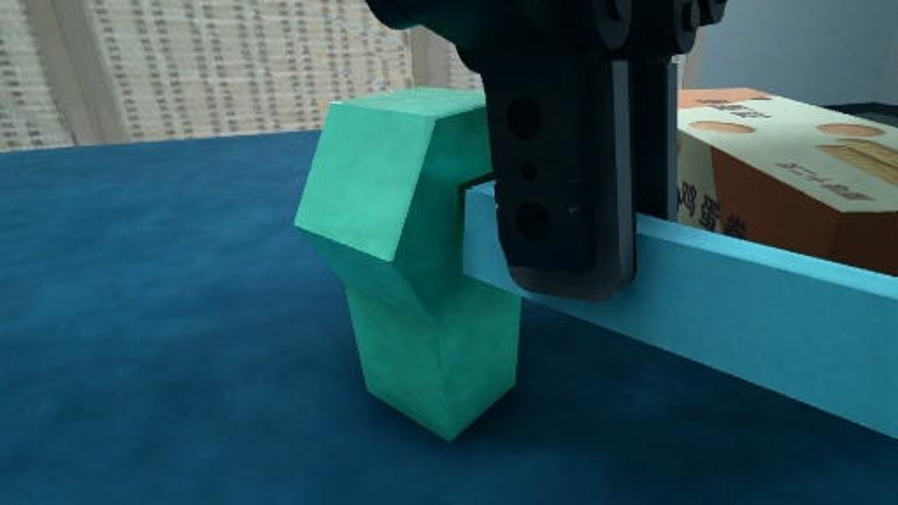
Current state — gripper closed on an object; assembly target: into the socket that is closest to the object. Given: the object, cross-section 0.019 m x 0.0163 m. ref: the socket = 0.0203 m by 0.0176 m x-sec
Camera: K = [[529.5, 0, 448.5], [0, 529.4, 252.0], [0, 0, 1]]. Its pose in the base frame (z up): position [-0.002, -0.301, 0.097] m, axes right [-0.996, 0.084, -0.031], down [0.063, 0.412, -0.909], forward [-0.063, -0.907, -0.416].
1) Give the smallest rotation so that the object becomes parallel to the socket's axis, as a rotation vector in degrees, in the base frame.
[1, 1, 1]

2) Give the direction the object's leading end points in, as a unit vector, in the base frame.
[0.68, -0.73, 0.02]

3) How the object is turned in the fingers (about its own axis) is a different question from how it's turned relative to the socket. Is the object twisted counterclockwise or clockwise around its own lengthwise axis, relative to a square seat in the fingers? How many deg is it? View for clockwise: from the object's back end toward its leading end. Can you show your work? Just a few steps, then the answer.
Across its leading end, its midline runs from [485, 262] to [490, 181]
Square in the fingers, that would run from [484, 262] to [491, 181]
So it's rolled about 2° counterclockwise
Answer: 2° counterclockwise

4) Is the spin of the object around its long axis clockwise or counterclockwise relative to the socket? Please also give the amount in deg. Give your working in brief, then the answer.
Across its leading end, its midline runs from [485, 262] to [490, 181]
Matched to the socket, that would run from [487, 261] to [488, 182]
So it's rolled about 4° clockwise
Answer: 4° clockwise

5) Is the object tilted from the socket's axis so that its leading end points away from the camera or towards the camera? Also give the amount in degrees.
0°

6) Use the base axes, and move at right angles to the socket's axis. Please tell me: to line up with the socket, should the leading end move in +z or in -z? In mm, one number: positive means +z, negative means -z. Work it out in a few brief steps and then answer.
Move down in the image ≈ -1.0 mm, along [0.32, 0.31, -0.90]
Move away from the camera ≈ 3.7 mm, along [-0.65, -0.62, -0.44]
z: -1.0 × -0.9 + 3.7 × -0.44 = -0.7 mm
Answer: -0.7

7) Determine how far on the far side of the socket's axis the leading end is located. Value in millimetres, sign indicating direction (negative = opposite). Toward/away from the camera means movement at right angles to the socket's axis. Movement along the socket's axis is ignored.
-3.7

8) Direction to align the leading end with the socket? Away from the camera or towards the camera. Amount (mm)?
3.7 mm away

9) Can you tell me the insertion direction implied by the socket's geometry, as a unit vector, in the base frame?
[0.69, -0.72, 0.00]

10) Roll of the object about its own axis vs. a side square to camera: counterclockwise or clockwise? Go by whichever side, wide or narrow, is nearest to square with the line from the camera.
Counterclockwise

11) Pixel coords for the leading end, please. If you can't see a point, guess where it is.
[488, 223]

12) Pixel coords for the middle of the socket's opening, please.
[483, 217]

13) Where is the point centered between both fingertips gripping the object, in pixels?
[593, 236]

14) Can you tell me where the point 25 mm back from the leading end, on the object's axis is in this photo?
[590, 255]

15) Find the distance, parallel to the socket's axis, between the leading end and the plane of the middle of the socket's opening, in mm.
4.2 mm

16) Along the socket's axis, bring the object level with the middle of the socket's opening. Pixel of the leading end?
[473, 219]
